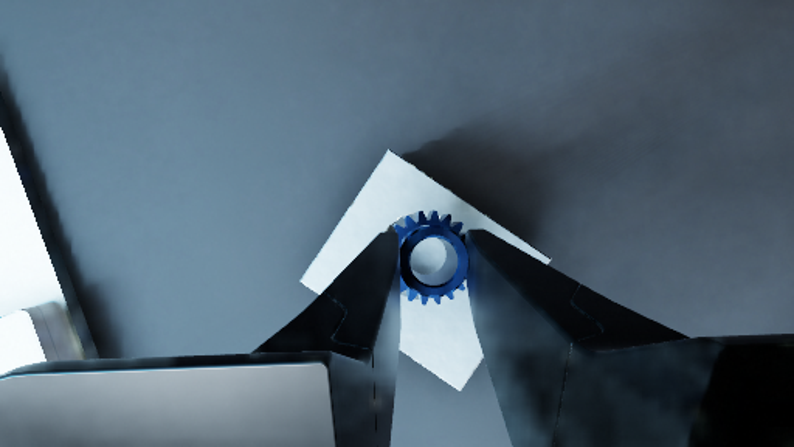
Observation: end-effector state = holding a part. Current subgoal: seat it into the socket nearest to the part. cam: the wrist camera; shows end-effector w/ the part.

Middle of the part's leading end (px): [426, 254]
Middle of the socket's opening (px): [420, 255]
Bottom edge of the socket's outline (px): [420, 299]
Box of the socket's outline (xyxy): [377, 212, 464, 299]
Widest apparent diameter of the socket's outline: 88 px
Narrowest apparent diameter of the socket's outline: 86 px
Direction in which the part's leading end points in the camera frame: [-0.02, -0.02, 1.00]

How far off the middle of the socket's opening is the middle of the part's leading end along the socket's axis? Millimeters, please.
Hard to tell from nearly end-on: probably 3 to 18 mm. A side view would settle it.
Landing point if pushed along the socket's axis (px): [424, 250]

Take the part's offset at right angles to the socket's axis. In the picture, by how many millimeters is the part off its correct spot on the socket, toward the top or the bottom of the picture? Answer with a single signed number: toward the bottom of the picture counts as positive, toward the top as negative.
-1.4 mm

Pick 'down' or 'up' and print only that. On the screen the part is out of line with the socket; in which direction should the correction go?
down
